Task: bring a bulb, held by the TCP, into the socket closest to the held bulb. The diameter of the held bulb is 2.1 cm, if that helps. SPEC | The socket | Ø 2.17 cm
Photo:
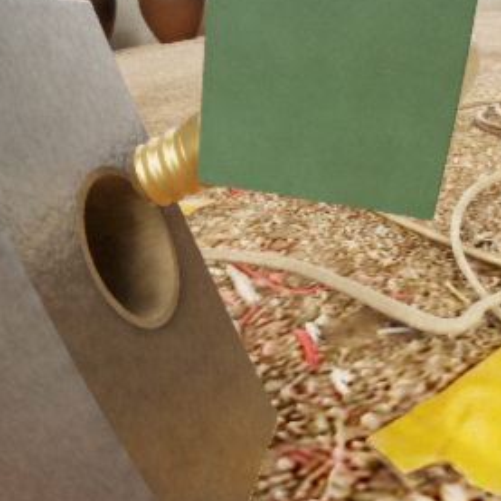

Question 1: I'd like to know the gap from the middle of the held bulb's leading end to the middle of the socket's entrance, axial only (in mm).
4.8 mm
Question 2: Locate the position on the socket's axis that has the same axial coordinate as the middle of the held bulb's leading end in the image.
(160, 234)
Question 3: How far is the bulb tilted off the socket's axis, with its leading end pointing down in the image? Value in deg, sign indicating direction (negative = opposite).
+1
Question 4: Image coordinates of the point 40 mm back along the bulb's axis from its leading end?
(416, 65)
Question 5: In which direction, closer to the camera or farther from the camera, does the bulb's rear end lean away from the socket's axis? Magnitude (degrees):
Closer, 2 deg
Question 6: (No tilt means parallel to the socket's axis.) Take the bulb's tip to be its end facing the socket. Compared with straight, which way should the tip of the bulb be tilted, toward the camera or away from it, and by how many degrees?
Toward the camera, 2°
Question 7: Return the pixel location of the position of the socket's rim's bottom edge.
(162, 314)
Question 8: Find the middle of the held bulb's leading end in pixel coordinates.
(137, 182)
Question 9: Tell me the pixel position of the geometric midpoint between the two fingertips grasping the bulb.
(328, 149)
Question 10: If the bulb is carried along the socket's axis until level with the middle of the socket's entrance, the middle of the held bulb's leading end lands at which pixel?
(110, 194)
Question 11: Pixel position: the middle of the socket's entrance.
(133, 245)
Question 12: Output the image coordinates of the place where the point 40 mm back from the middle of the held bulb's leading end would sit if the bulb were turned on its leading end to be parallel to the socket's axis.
(418, 70)
